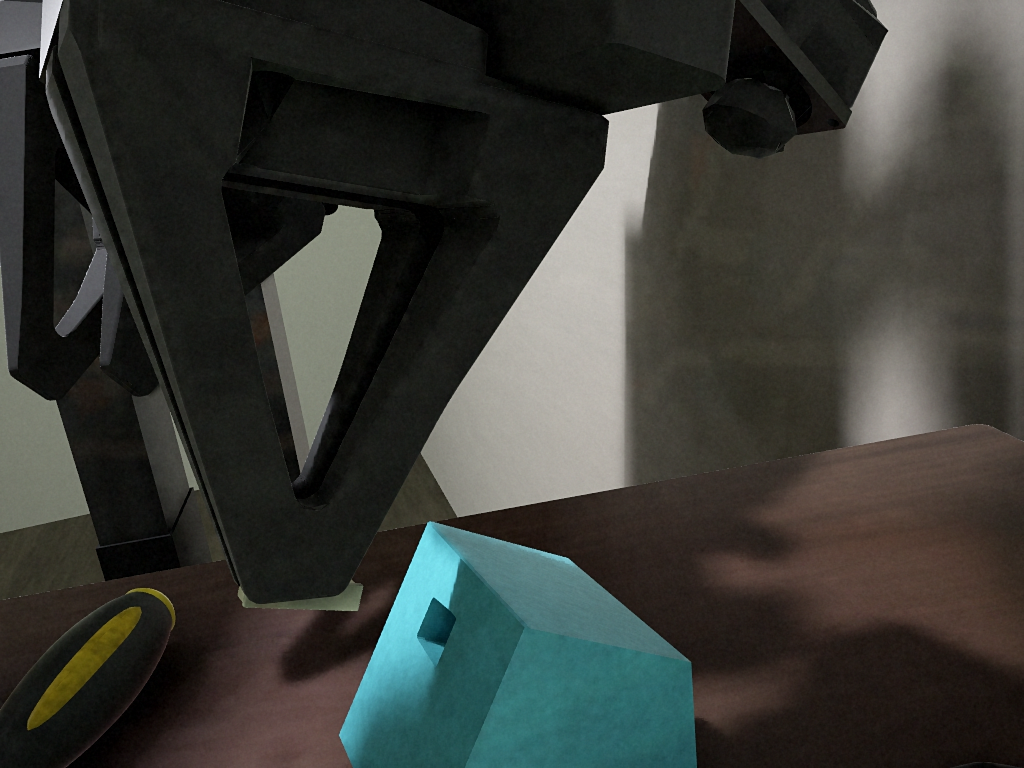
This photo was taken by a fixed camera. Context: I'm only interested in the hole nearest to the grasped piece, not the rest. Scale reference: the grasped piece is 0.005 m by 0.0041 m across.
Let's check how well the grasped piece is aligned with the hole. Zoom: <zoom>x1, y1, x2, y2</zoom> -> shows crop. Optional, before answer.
<zoom>290, 520, 520, 750</zoom>
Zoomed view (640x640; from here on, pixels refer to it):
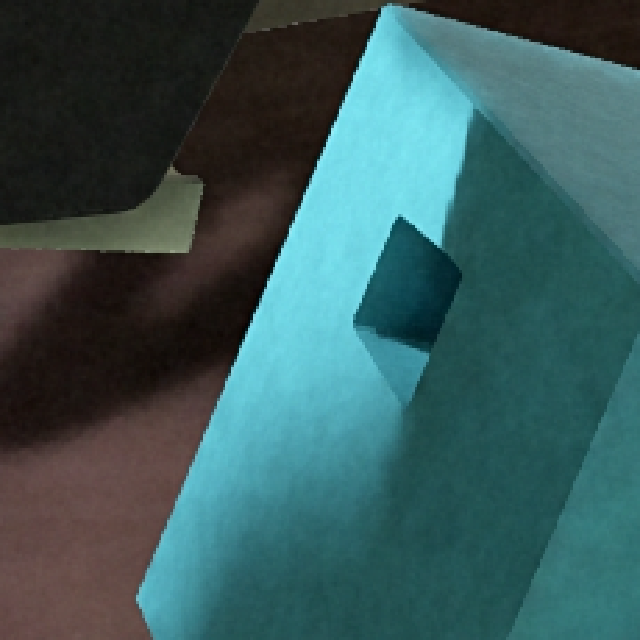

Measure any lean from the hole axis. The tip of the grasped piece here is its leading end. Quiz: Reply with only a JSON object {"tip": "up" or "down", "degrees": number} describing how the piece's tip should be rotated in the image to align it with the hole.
{"tip": "down", "degrees": 8.2}

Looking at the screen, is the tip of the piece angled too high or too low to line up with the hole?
Too high
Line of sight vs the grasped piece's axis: 65.8 degrees
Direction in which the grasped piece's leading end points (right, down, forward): [0.82, 0.18, 0.54]

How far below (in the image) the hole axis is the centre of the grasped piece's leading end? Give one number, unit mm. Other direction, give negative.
-2.9

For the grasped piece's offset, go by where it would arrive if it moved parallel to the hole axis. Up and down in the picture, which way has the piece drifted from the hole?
Up
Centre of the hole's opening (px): (404, 302)
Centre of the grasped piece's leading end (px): (181, 203)
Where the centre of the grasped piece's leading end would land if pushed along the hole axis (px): (436, 257)

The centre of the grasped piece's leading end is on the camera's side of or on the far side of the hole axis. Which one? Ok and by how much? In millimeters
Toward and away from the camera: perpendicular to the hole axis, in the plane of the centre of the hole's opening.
Camera's side, 2.7 mm
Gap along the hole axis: 16.9 mm
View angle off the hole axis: 60.8 degrees

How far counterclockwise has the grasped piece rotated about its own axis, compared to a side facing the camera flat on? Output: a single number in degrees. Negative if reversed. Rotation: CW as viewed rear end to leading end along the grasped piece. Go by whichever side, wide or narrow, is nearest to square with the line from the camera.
-17.4

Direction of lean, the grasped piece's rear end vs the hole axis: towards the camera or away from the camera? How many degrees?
Towards, 0.8 degrees
